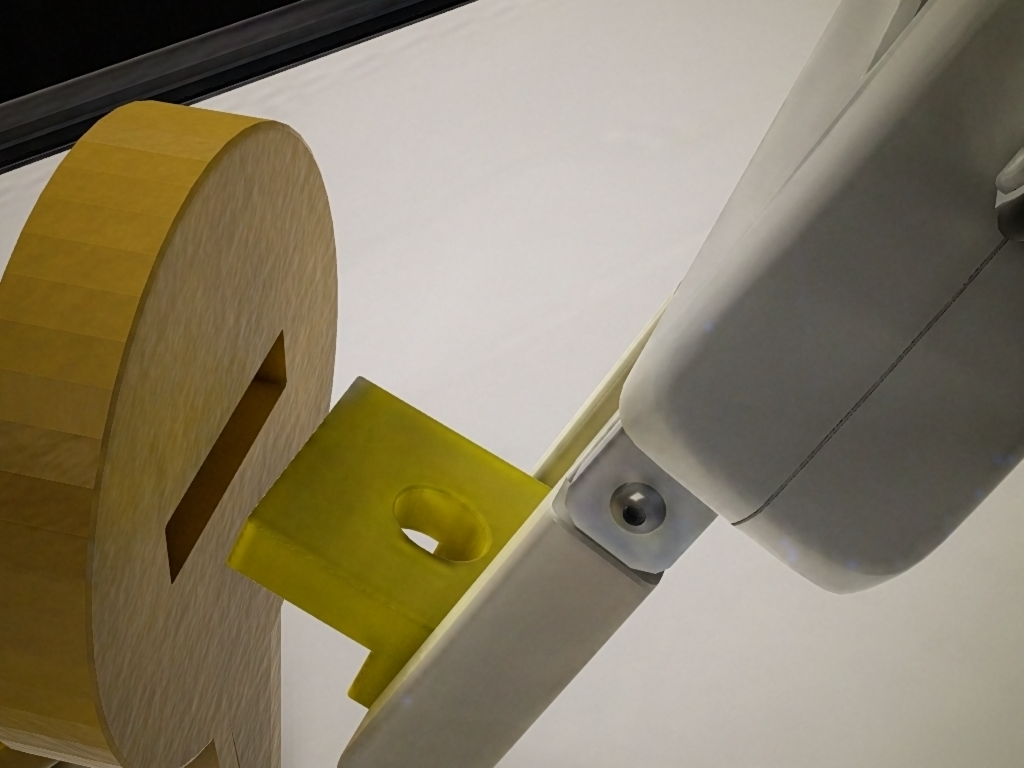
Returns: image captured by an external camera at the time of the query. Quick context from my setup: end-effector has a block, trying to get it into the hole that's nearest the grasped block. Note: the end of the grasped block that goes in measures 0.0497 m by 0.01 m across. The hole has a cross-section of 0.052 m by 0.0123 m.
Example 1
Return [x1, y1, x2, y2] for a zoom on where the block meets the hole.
[50, 218, 600, 768]
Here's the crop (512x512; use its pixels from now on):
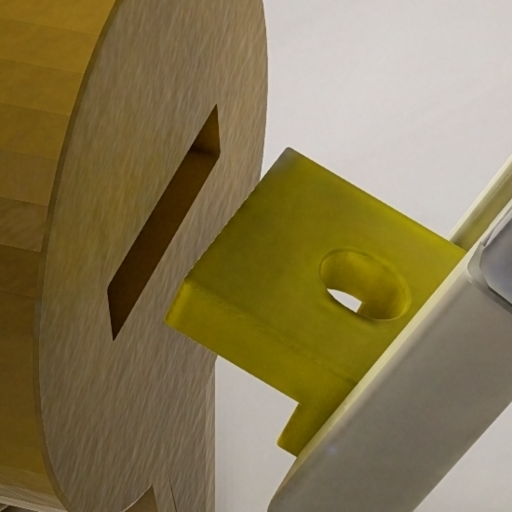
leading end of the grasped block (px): x=227, y=229
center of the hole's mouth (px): x=167, y=217
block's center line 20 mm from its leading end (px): x=326, y=287
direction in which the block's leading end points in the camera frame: [-0.86, -0.51, 0.03]
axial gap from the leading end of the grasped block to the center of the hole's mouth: 0.0111 m
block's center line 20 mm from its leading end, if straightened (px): x=337, y=250
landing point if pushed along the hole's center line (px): x=167, y=217
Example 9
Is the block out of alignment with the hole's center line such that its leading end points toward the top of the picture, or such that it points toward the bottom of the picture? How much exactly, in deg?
19° up
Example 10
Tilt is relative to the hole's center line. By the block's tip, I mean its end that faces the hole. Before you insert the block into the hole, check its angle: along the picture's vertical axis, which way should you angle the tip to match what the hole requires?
Down
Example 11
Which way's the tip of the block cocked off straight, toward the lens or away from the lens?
Toward
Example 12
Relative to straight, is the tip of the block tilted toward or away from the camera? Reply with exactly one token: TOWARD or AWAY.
TOWARD
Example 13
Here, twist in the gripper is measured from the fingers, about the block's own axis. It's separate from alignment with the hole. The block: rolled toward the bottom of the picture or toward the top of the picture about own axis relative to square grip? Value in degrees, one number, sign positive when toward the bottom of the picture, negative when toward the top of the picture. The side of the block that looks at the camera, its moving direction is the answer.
+1
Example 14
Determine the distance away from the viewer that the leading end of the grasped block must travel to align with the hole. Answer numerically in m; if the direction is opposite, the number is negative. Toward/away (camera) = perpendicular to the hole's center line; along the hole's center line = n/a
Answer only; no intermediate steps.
-0.0002
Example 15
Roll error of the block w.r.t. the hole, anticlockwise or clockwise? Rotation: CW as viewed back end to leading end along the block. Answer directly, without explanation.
clockwise
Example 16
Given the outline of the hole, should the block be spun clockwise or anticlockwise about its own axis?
anticlockwise
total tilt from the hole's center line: 22°
